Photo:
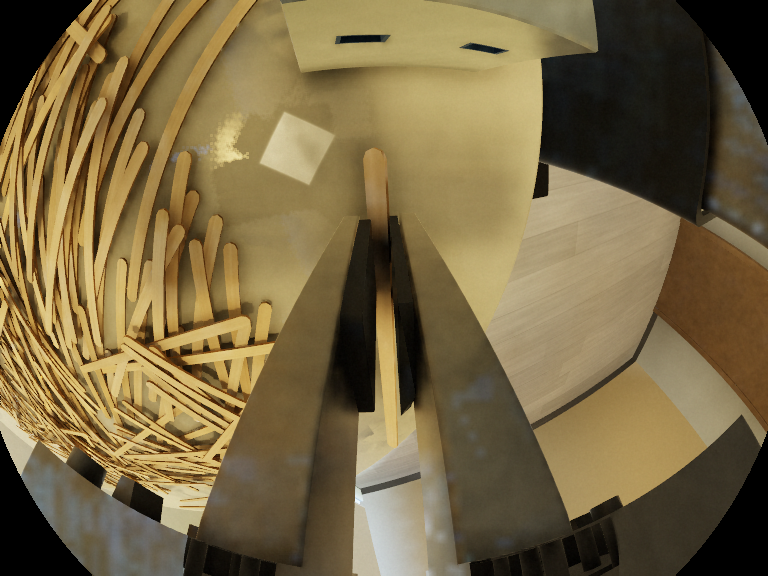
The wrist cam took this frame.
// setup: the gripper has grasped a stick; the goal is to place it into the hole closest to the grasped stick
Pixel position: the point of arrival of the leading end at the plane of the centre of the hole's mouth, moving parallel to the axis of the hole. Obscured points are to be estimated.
[366, 39]

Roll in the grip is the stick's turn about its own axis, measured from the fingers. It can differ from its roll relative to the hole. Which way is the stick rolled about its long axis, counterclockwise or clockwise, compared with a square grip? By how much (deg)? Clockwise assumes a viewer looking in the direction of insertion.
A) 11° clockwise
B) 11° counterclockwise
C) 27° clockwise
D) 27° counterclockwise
D

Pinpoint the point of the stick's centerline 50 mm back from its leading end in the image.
[384, 319]

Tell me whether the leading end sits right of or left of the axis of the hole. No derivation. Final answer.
Right

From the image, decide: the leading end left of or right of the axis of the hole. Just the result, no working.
Right

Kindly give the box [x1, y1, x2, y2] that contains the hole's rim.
[339, 35, 385, 43]

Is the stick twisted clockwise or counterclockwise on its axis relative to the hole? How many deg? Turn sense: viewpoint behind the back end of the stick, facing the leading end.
Counterclockwise, 38°

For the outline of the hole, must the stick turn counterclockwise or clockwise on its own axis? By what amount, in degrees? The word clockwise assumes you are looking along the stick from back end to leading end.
Clockwise, 38°

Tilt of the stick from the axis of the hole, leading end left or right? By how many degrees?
Right, 1°

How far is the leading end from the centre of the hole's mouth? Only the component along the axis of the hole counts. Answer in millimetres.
27 mm

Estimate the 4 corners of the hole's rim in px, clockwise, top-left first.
[341, 36], [385, 35], [380, 41], [339, 43]

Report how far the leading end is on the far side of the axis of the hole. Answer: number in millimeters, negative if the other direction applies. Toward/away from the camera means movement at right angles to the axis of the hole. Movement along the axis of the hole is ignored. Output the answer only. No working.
1

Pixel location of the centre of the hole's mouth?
[362, 38]

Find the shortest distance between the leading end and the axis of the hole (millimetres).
1 mm
